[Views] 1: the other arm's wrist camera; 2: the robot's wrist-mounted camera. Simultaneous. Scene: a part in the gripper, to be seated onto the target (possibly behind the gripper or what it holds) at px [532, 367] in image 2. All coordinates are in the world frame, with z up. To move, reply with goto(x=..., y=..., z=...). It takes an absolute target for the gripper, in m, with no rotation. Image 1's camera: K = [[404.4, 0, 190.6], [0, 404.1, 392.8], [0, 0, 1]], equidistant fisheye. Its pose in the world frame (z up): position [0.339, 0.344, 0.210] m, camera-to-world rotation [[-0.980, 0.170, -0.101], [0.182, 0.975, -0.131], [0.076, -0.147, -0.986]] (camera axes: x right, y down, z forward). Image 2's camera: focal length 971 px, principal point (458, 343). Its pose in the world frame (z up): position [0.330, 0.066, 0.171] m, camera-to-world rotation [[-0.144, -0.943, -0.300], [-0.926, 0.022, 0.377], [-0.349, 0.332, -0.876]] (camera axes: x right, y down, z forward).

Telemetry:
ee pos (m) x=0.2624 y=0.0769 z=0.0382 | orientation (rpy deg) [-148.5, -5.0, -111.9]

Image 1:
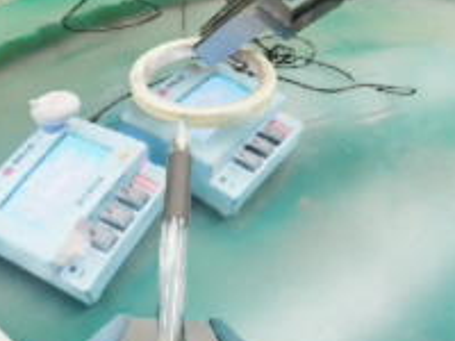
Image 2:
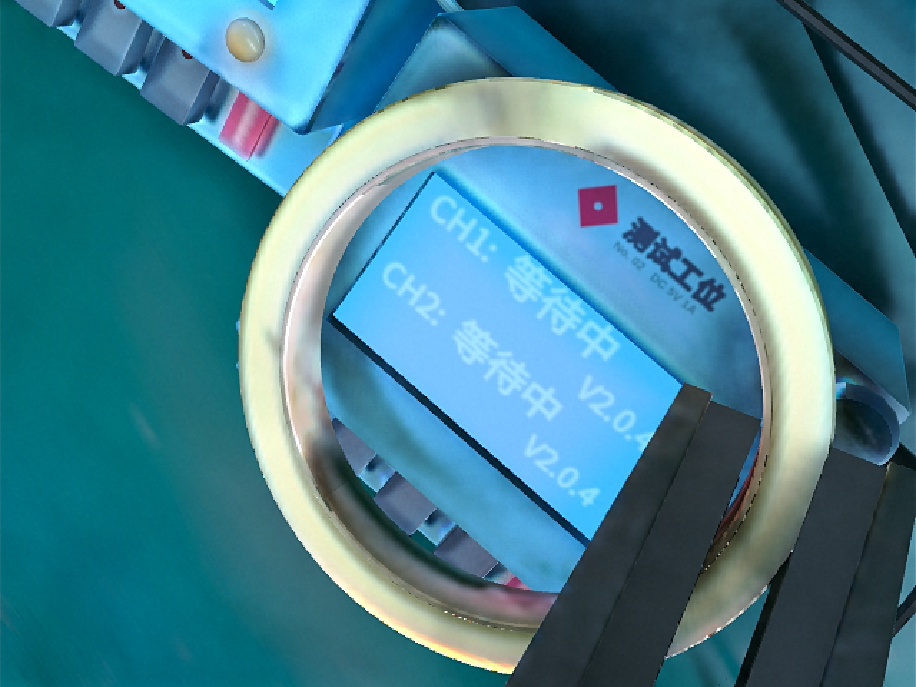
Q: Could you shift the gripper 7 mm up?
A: goto(x=0.2624, y=0.0769, z=0.0452)
